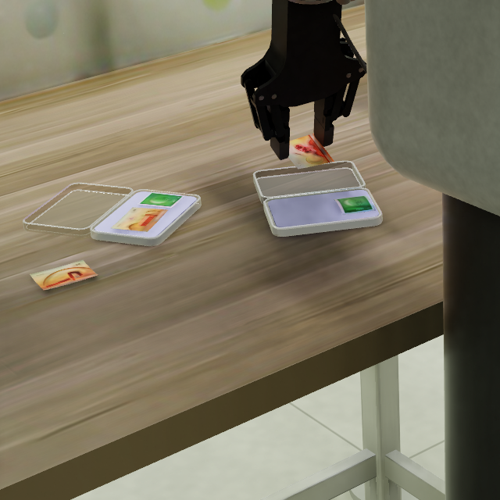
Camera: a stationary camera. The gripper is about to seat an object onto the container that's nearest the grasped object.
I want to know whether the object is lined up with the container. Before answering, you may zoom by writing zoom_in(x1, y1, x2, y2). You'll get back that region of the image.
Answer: zoom_in(170, 100, 450, 380)
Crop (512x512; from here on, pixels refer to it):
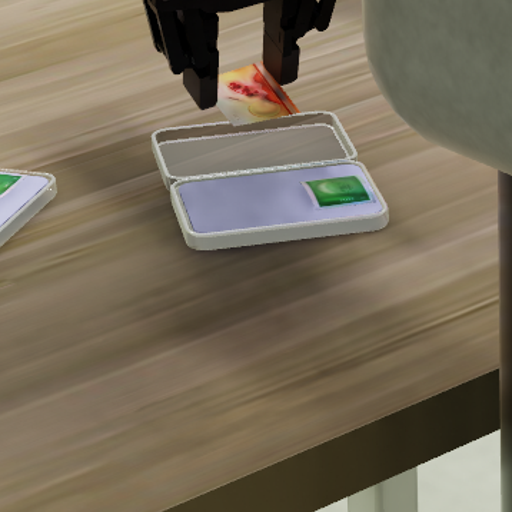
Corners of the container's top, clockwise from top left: (148, 130), (332, 109), (393, 215), (188, 239)
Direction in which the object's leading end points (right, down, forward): [0.05, 0.79, 0.62]
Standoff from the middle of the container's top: 28.3 mm
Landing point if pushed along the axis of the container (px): (251, 159)
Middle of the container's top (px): (264, 170)
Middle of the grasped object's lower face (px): (248, 96)
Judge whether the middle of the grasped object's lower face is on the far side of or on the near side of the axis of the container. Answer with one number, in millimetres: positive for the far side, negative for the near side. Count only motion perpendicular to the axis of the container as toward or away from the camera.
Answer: 12.9
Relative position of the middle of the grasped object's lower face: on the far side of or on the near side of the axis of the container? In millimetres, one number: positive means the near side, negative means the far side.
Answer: -12.9
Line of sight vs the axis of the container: 67°
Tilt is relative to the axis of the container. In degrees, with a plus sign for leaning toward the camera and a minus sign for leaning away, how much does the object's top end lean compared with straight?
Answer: +13°
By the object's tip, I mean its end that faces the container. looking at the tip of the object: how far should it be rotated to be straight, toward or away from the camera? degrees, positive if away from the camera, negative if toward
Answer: -13°
